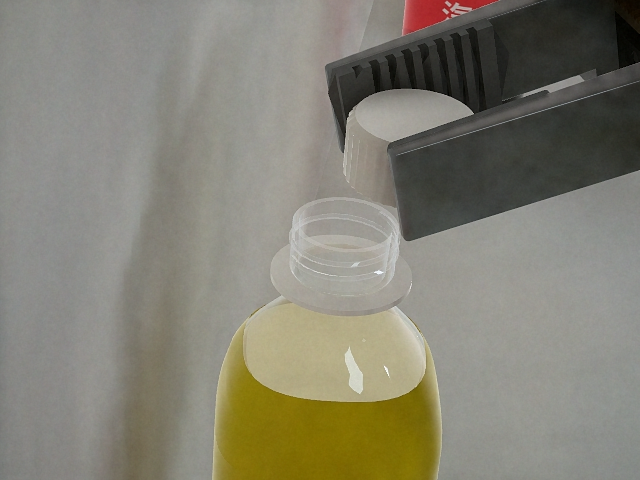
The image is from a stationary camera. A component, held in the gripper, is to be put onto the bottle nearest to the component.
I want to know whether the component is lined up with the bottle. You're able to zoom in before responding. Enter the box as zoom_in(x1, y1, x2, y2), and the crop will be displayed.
zoom_in(220, 60, 550, 390)
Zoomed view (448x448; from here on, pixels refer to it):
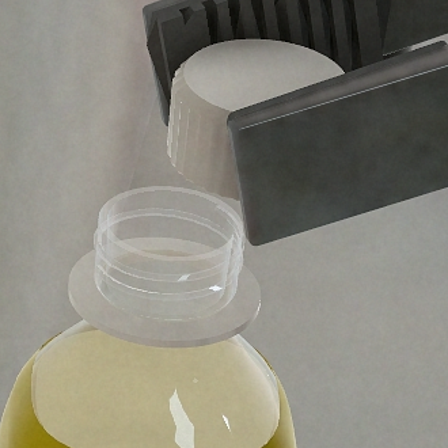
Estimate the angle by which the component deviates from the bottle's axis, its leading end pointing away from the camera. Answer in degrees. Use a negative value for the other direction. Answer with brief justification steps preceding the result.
Leading end at (257, 158)
10 mm back along its center line: (262, 105)
If it were straight, that would be at (263, 105)
The difference has a component of 0.2 px nearer to the camera
At about 2.87 px/mm, that's 0.2 / 2.87 = 0.1 mm
Its rear end leans asin(0.1 / 10) = 1° that way, so its leading end points further from the camera
Answer: 1
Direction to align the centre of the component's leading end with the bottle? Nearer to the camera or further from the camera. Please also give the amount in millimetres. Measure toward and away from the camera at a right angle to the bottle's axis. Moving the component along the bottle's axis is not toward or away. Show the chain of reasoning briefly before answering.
Leading end at (257, 158), bottle at (170, 222)
Gap along the axis ≈ 20.3 mm
Pushed straight on, it lands at (246, 261)
Its miss has a component of 31.2 px nearer to the camera
Scale that way ≈ 3.0 px/mm
Offset = 31.2 / 3.0 = 10.4 mm
Answer: further, 10.4 mm
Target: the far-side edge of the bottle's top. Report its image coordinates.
(175, 186)
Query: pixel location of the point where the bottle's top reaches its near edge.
(166, 260)
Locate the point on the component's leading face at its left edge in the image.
(166, 149)
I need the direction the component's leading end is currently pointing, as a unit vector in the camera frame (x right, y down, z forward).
[-0.06, 0.85, 0.52]
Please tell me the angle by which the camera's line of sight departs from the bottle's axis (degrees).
59°
